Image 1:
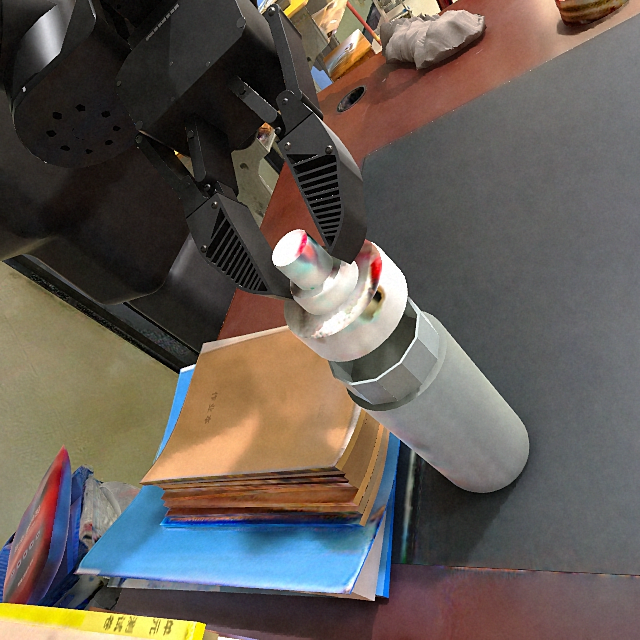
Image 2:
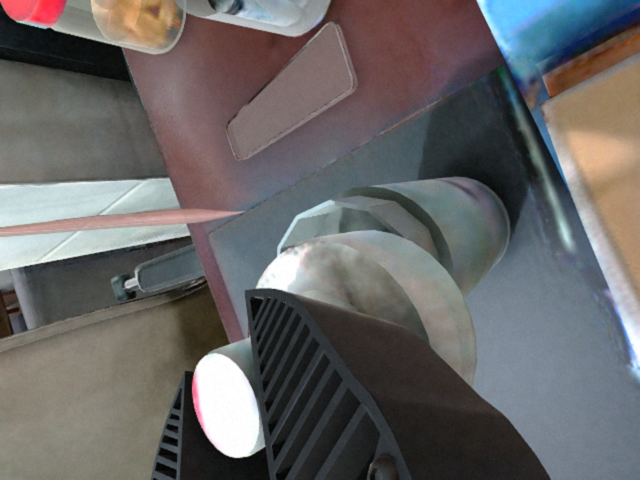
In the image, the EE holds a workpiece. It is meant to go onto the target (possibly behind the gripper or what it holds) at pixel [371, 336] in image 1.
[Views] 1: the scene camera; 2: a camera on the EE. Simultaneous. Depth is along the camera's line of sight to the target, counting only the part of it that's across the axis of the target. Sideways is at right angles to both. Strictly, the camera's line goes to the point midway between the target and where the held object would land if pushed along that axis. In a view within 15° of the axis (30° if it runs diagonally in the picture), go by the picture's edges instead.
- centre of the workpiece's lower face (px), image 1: (354, 308)
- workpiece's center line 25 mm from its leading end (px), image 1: (327, 283)
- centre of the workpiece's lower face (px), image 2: (371, 333)
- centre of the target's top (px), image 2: (340, 284)
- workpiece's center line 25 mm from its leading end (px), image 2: (319, 358)
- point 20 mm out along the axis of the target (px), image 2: (305, 302)
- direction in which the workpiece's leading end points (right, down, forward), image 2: [0.62, -0.07, 0.78]
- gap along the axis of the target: 6.8 mm
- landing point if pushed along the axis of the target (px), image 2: (381, 325)
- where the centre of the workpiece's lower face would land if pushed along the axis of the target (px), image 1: (361, 315)

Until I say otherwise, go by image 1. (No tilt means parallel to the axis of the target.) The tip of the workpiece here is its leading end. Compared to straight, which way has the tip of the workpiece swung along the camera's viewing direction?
Away from the camera

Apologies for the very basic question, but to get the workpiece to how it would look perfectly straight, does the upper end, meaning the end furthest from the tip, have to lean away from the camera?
Yes

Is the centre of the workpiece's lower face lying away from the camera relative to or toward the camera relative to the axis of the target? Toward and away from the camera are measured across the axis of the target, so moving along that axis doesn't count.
away
